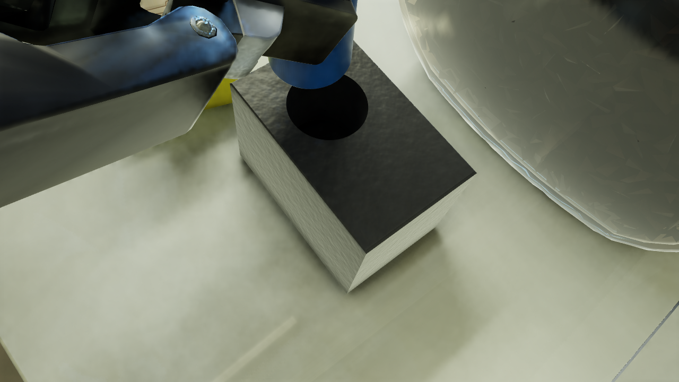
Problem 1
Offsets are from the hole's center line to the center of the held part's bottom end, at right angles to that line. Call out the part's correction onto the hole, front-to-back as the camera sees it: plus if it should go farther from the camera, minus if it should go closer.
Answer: -8 mm

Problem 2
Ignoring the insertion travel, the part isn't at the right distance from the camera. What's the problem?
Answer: It's too far from the camera.

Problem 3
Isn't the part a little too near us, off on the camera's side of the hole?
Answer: No

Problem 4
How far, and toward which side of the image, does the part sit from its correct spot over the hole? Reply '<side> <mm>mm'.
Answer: left 8mm

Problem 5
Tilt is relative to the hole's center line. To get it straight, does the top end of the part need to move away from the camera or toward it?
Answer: Away

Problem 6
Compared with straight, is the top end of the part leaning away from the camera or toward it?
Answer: Toward

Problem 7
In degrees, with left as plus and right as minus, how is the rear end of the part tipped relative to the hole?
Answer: +3°

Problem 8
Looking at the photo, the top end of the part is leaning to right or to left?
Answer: left

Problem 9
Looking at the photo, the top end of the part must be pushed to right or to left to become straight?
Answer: right
